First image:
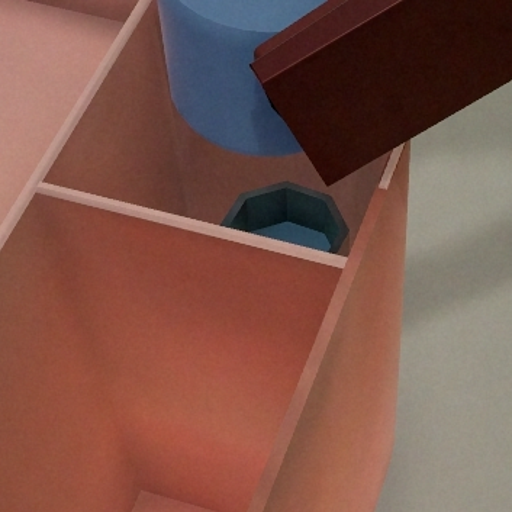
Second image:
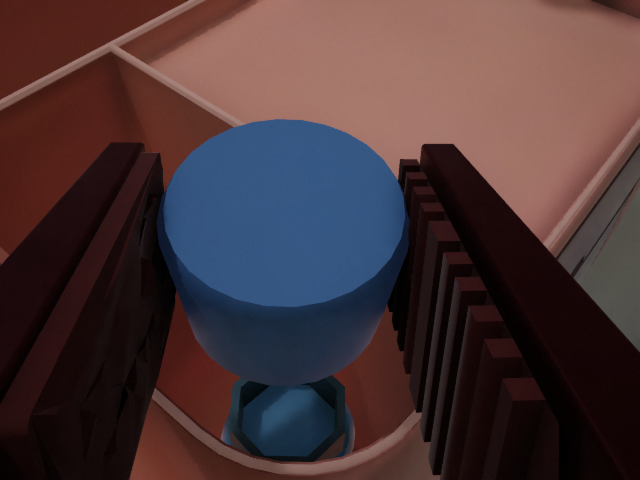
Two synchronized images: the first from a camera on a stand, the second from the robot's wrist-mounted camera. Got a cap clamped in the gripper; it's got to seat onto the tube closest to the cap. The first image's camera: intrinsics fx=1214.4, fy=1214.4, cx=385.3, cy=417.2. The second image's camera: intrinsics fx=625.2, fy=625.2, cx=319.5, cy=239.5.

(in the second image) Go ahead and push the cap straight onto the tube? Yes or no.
No. Swing the cap's top 4° further from the camera, pivoting on its lower end. Shift the cap 1.8 mm nearer to the camera. Then push it straight on.
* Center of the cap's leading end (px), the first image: (264, 96)
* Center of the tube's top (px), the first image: (284, 228)
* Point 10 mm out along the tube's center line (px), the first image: (281, 185)
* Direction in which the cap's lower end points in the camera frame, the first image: [-0.09, 0.56, 0.82]
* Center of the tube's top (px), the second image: (288, 407)
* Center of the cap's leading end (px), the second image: (285, 301)
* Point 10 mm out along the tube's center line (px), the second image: (287, 379)
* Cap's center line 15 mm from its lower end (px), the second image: (285, 235)
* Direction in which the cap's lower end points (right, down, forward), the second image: [-0.05, 0.59, 0.81]
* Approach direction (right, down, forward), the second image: [-0.03, 0.64, 0.77]
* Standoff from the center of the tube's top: 28.8 mm
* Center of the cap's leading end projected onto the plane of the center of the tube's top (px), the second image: (287, 397)
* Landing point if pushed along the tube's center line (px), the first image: (273, 232)
